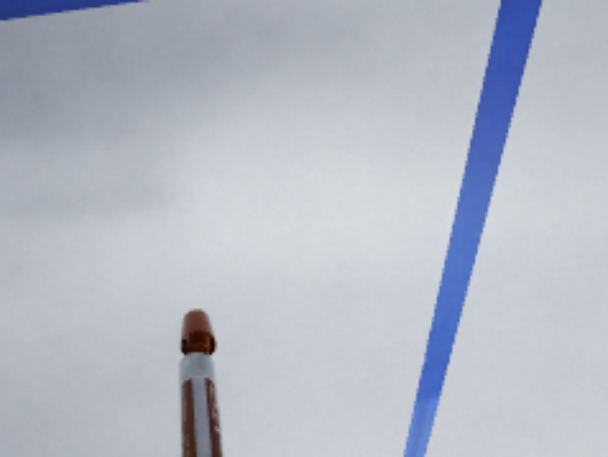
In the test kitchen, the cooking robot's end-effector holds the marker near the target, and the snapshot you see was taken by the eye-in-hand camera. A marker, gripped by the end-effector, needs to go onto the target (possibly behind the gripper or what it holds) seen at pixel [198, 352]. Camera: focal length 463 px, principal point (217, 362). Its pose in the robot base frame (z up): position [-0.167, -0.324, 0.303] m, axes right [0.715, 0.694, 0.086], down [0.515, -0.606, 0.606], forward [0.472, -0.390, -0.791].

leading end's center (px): (196, 365)
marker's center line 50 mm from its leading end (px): (202, 446)
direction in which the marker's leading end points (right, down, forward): [-0.08, -0.66, 0.74]
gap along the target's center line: 3.3 mm
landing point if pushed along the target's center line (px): (196, 361)
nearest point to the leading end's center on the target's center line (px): (199, 356)

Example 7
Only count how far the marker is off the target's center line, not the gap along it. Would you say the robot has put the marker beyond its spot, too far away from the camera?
Yes

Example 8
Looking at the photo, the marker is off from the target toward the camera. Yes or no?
No

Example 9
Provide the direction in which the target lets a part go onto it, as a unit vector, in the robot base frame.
[0.00, 0.00, -1.00]

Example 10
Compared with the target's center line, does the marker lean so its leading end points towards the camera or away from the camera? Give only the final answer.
towards

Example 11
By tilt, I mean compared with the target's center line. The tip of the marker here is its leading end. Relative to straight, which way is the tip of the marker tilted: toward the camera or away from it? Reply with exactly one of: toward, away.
toward

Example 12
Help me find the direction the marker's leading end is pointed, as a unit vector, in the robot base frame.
[-0.05, 0.06, -1.00]

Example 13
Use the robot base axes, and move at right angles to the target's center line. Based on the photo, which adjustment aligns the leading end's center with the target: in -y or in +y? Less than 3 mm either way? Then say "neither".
+y

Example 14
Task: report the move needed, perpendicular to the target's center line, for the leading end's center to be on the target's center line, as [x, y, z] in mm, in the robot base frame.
[-2.9, 5.1, 0.0]
